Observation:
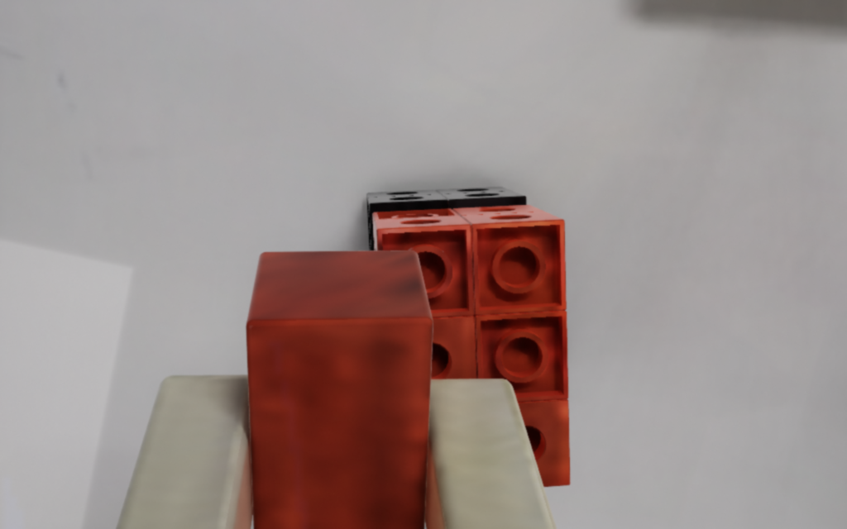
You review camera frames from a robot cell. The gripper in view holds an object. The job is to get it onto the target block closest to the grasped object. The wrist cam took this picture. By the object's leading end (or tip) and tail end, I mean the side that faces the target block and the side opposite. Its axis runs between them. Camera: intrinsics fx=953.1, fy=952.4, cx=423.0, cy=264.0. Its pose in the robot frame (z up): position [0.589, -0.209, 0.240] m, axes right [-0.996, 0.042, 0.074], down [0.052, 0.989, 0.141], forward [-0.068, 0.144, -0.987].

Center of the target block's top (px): (476,360)
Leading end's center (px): (338,397)
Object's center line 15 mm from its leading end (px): (339,440)
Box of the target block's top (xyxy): [374, 217, 571, 499]
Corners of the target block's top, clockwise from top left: (374,227), (566,217), (571,487), (388,499)
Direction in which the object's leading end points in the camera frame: [-0.09, -0.38, 0.92]
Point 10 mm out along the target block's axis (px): (482,373)
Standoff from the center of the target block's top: 15.2 mm
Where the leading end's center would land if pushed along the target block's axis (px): (339,376)
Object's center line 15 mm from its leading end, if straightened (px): (337,421)
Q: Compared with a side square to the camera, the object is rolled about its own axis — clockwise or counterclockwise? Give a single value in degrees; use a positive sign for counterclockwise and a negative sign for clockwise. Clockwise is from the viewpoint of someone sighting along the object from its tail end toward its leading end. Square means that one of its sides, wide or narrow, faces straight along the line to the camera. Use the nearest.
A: -0.8
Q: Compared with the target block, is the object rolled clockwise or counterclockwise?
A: Clockwise
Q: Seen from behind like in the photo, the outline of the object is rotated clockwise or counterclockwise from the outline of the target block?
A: clockwise
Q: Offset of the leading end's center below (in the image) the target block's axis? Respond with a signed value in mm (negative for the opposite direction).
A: 2.8
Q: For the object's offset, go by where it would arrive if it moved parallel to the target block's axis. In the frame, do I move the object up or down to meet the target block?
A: up
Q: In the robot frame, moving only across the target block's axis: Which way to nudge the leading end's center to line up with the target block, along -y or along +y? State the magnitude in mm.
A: 1.6 mm -y
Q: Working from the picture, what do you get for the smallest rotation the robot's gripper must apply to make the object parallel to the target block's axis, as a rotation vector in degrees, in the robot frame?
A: [14, 0, 0]
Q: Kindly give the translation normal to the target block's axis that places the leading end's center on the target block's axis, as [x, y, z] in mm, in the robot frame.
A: [-28.3, -1.6, 0.0]
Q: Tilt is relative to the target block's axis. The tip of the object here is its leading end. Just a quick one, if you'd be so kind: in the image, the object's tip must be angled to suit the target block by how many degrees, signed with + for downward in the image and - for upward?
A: +13.9°
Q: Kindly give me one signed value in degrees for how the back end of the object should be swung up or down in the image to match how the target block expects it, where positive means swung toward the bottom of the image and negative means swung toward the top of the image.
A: -13.9°
